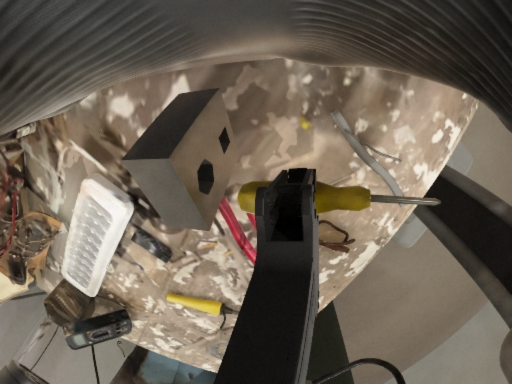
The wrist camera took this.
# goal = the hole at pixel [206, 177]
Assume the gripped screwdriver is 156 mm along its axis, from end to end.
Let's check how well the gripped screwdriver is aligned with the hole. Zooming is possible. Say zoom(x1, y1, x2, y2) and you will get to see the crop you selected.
zoom(160, 50, 400, 290)
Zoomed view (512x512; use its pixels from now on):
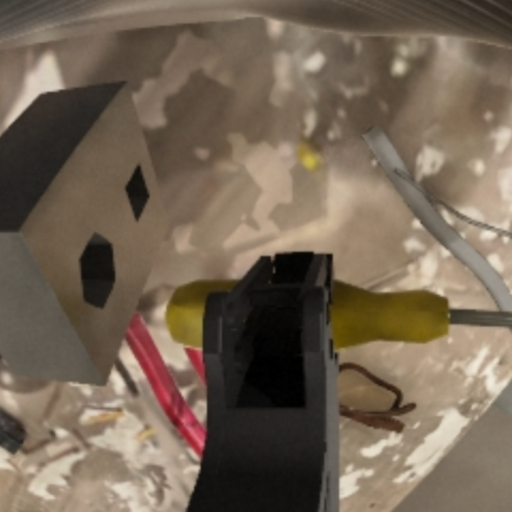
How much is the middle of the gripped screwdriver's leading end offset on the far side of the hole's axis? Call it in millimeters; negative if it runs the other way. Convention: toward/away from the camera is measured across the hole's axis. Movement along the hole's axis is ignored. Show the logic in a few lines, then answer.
Leading end at (171,316), hole at (98,271)
Gap along the axis ≈ 20.9 mm
Pushed straight in, it lands at (120,313)
Its miss has a component of 23.3 px away from the camera
Scale that way ≈ 1.22 px/mm
Offset = 23.3 / 1.22 = 19.1 mm
Final answer: 19.1
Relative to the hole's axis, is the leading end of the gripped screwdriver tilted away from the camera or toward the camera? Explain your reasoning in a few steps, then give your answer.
If it were straight, the gripped screwdriver would be seen about 70° from end-on
It's seen about 66° from end-on
Its rear end leans 70 - 66 = 4° toward the camera, so its leading end points away from the camera
Final answer: Away
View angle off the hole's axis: 62°
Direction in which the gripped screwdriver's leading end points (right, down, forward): [-0.94, 0.00, 0.35]
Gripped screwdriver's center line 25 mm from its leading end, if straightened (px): (237,319)
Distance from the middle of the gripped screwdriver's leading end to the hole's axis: 24.3 mm
